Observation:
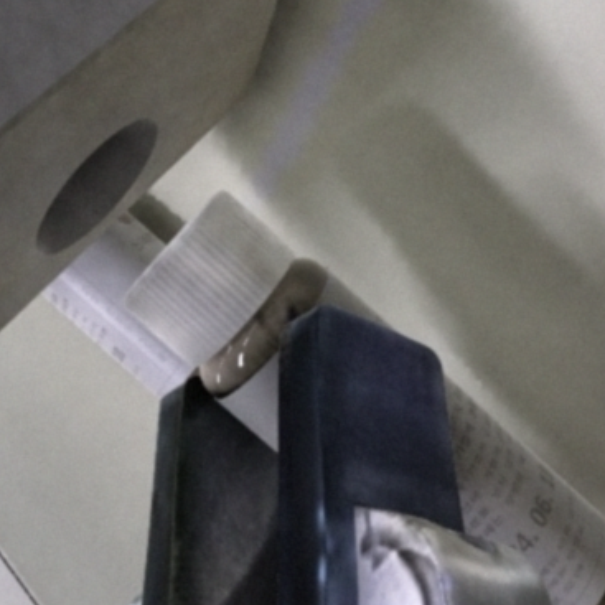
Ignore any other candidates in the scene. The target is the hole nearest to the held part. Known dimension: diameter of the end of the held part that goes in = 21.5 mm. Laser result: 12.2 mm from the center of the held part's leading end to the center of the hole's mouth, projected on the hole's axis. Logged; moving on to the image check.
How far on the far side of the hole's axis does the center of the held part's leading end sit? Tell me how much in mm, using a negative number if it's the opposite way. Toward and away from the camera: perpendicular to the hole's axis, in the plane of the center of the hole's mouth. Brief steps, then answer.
Leading end at (171, 243), hole at (99, 188)
Gap along the axis ≈ 12.2 mm
Pushed straight in, it lands at (104, 188)
Its miss has a component of 3.9 px away from the camera
Scale that way ≈ 2.19 px/mm
Offset = 3.9 / 2.19 = 1.8 mm
=> 1.8
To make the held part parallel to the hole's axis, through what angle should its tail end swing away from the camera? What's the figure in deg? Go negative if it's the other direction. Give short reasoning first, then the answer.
If it were straight, the held part would be seen about 79° from end-on
It's seen about 92° from end-on
Its tail end leans 92 - 79 = 13° away from the camera, so its leading end points towards the camera
=> -13
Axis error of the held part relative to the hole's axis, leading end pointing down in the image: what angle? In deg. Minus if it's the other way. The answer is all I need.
-1
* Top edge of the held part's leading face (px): (222, 186)
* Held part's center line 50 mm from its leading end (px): (433, 474)
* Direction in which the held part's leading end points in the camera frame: [-0.74, -0.66, -0.10]
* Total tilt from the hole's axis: 13°
